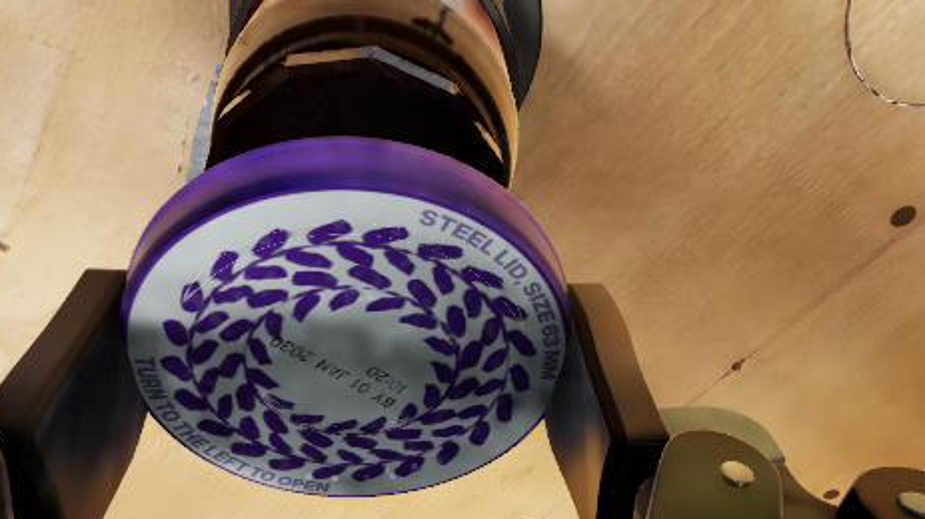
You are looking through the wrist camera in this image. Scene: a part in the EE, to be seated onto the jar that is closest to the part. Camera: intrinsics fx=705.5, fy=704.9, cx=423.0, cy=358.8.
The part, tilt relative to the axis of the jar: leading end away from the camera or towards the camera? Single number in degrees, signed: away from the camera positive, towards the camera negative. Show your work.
If it were straight, the part would be seen about 37° from end-on
It's seen about 43° from end-on
Its back end leans 43 - 37 = 6° away from the camera, so its leading end points towards the camera
Answer: -6
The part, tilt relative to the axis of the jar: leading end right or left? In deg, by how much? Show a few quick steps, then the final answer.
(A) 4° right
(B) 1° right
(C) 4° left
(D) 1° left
Leading end at (352, 332)
10 mm back along its center line: (351, 379)
If it were straight, that would be at (347, 373)
The difference has a component of 5.1 px right
At about 6.92 px/mm, that's 5.1 / 6.92 = 0.7 mm
Its back end leans asin(0.7 / 10) = 4° that way, so its leading end points left
Answer: C
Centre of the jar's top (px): (354, 216)
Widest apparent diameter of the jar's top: 310 px
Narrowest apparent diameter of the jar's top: 275 px
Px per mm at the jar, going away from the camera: 4.6
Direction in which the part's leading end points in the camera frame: [-0.05, -0.71, 0.70]
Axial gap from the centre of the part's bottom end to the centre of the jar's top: 37.1 mm
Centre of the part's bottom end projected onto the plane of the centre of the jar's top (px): (367, 220)
